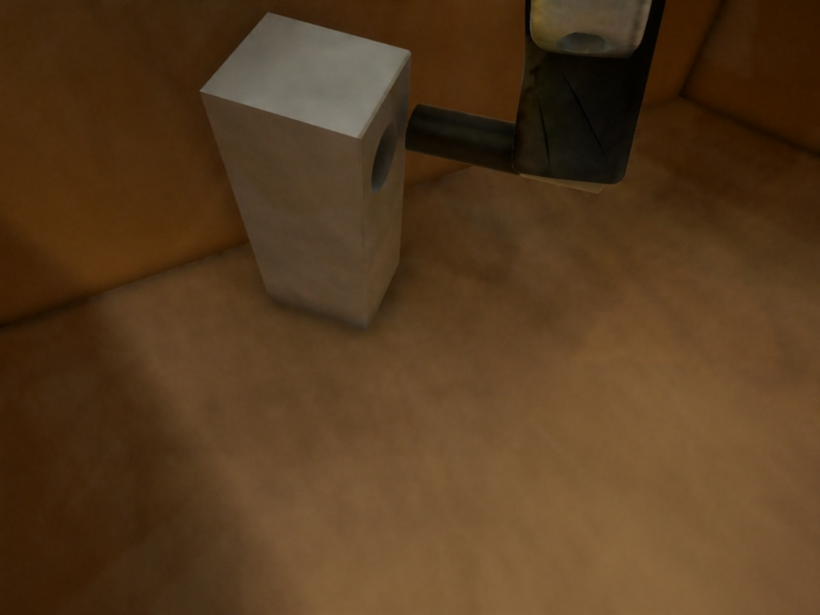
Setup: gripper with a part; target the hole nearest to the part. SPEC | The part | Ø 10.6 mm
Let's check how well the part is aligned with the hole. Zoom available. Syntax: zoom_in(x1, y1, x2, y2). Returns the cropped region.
zoom_in(300, 10, 570, 280)
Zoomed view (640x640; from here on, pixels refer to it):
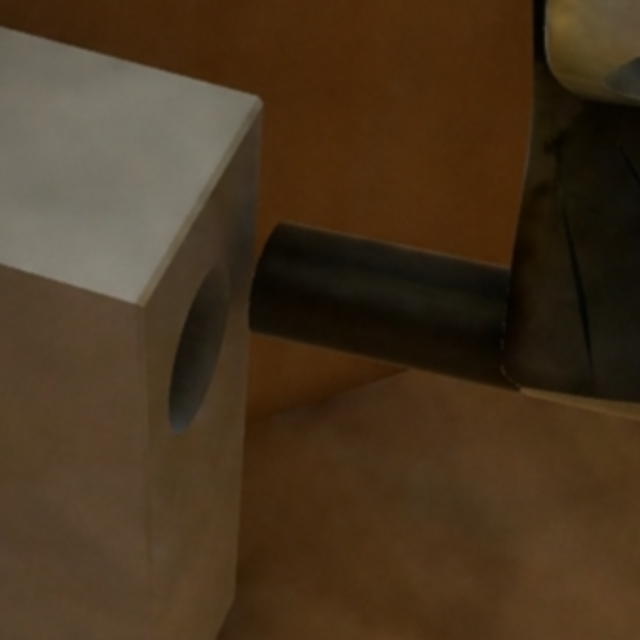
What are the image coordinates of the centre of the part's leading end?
(263, 277)
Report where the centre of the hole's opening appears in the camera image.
(200, 349)
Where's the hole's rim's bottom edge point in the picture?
(178, 433)
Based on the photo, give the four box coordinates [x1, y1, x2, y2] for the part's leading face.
[244, 218, 281, 333]
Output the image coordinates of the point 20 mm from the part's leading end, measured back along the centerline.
(473, 323)
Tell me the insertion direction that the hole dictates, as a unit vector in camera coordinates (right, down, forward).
[-0.94, -0.32, 0.13]
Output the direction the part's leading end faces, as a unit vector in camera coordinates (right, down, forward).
[-0.94, -0.27, 0.19]
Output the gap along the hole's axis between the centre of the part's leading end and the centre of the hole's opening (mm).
2 mm
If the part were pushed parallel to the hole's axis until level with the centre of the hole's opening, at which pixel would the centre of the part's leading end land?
(239, 270)
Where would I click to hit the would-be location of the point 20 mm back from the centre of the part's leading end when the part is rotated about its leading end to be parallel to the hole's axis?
(470, 337)
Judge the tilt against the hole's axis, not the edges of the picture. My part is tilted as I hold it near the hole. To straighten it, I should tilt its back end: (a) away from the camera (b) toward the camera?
a
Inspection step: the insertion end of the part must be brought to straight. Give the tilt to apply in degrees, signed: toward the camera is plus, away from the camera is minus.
3°
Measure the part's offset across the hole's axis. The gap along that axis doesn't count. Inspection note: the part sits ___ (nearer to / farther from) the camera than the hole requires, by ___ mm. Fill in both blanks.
Farther from, 7 mm
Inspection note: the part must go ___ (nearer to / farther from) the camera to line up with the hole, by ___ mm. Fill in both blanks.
Nearer to, 7 mm
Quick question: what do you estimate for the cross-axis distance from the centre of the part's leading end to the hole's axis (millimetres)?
10 mm
